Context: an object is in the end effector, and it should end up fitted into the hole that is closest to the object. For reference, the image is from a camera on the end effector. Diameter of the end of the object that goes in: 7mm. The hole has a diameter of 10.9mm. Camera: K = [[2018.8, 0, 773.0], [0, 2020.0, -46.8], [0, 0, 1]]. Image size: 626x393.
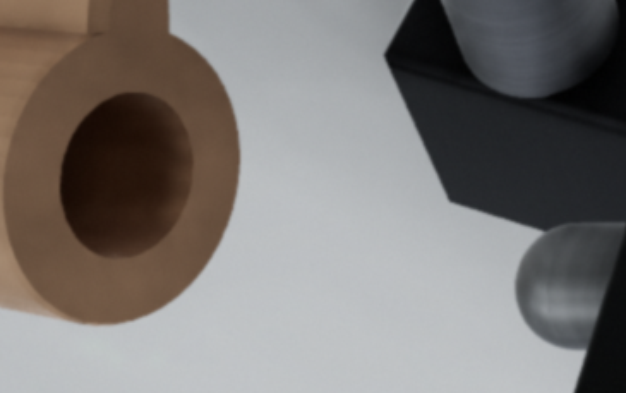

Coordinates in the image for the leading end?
(525, 285)
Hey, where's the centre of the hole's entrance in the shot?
(128, 175)
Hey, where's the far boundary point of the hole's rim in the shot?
(191, 185)
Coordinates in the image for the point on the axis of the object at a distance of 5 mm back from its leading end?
(601, 286)
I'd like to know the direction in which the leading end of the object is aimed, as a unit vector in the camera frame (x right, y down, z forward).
[-0.89, 0.06, 0.45]
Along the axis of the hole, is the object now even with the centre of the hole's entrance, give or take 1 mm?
No
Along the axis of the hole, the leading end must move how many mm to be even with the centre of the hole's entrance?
33.9 mm
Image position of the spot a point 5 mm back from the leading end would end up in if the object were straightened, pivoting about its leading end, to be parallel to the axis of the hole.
(596, 296)
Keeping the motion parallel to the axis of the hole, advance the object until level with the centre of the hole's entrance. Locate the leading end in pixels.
(118, 221)
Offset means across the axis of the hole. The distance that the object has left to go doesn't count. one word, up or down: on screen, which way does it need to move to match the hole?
up
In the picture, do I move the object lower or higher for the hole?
Move it higher in the picture.
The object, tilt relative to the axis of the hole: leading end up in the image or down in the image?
Down
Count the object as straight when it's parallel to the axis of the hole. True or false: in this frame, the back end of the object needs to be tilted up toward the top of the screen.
False
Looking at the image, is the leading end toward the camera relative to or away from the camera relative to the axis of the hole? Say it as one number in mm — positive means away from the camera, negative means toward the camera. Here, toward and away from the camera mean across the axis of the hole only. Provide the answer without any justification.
-0.1
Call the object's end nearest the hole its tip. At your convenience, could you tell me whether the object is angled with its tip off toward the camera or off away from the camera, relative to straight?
Toward
